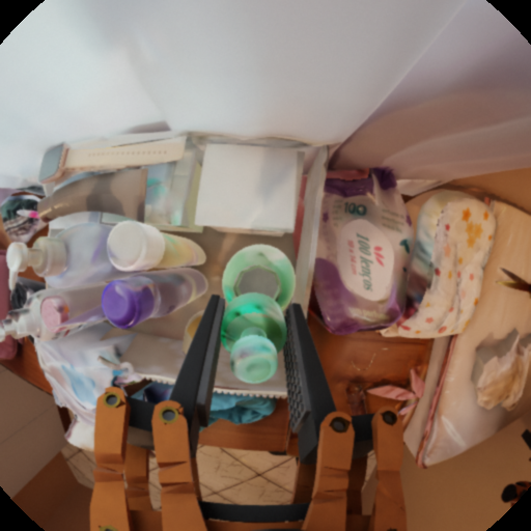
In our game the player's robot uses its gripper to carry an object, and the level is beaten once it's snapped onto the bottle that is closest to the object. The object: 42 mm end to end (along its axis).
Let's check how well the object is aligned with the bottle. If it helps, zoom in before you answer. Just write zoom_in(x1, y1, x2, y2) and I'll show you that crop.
zoom_in(160, 230, 320, 390)
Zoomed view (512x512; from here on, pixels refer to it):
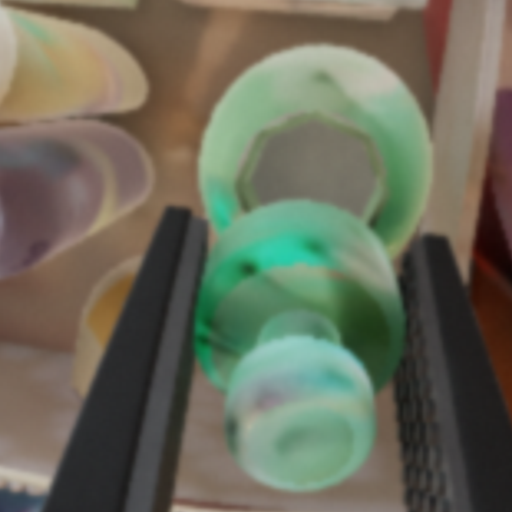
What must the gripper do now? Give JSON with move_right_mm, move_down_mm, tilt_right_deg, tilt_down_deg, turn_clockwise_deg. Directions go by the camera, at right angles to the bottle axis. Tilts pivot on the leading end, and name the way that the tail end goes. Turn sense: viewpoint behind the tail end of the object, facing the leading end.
{"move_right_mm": 2.3, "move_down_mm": -16.5, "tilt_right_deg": -2, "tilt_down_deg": -13, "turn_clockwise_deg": 0}
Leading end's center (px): (298,289)
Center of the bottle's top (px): (312,189)
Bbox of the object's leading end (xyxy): [202, 199, 394, 369]
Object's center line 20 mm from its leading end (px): (299,351)
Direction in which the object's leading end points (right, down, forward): [-0.05, -0.25, 0.97]
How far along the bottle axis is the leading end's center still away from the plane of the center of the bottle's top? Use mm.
Can't tell exactly when looking along the axis: roughly 0 to 11 mm. A side view would settle it.
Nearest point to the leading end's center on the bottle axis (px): (311,195)
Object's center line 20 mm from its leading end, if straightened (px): (293,324)
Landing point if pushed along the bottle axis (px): (300,279)
